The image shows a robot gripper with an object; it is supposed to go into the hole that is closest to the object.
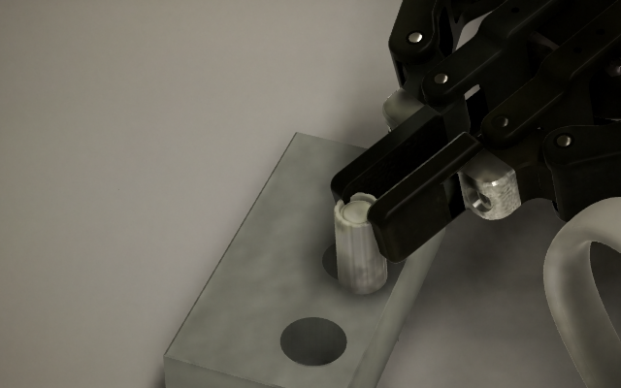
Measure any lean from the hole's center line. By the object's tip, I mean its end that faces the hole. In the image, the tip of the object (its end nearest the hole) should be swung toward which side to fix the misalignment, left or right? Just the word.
left
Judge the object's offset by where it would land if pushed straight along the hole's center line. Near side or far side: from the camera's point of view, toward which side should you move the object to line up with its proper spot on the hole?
Far side
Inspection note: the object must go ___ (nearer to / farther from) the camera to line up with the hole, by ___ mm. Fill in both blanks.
Farther from, 7.1 mm
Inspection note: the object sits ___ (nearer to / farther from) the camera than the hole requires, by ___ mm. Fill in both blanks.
Nearer to, 7.1 mm
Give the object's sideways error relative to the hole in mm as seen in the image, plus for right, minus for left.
+2.7 mm
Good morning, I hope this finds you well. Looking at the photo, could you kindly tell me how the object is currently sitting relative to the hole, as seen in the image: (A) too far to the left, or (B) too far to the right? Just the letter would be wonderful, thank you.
B
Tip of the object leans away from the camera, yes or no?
Yes
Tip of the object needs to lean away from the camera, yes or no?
No
